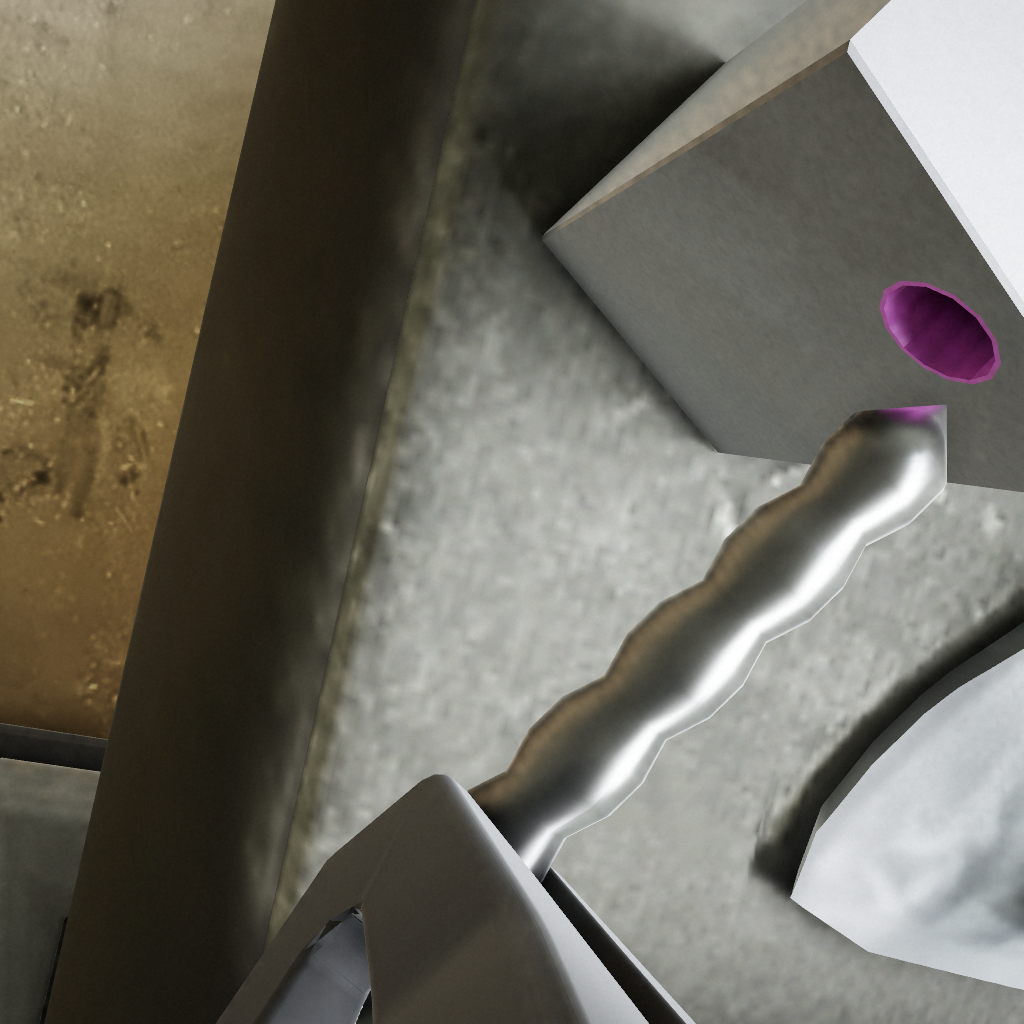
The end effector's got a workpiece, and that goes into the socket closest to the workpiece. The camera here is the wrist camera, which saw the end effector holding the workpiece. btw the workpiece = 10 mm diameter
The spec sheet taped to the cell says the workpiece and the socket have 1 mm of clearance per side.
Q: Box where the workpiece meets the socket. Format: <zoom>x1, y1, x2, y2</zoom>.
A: <zoom>404, 160, 1024, 780</zoom>
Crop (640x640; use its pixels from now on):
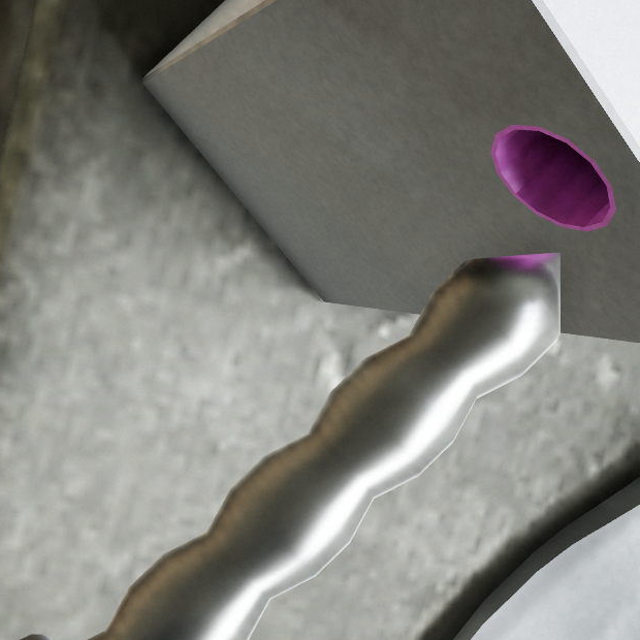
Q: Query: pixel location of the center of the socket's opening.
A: (550, 179)
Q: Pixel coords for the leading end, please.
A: (560, 252)
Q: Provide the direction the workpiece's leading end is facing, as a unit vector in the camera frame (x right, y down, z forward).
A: [0.72, -0.70, 0.01]
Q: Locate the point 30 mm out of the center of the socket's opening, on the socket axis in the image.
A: (327, 406)
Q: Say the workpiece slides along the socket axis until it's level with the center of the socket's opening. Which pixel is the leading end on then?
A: (621, 189)
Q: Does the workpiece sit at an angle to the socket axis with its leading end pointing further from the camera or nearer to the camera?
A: Nearer
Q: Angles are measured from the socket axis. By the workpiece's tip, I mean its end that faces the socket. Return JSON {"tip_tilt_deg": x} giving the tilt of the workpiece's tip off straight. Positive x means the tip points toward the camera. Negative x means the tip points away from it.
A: {"tip_tilt_deg": 4}
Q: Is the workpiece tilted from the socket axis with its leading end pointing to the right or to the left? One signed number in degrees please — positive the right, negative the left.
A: 1
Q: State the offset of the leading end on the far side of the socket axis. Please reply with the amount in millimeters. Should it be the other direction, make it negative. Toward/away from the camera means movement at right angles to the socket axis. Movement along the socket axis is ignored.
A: -5.5
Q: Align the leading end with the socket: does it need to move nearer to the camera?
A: No
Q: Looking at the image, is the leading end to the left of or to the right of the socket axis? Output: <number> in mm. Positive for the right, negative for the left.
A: 5.0
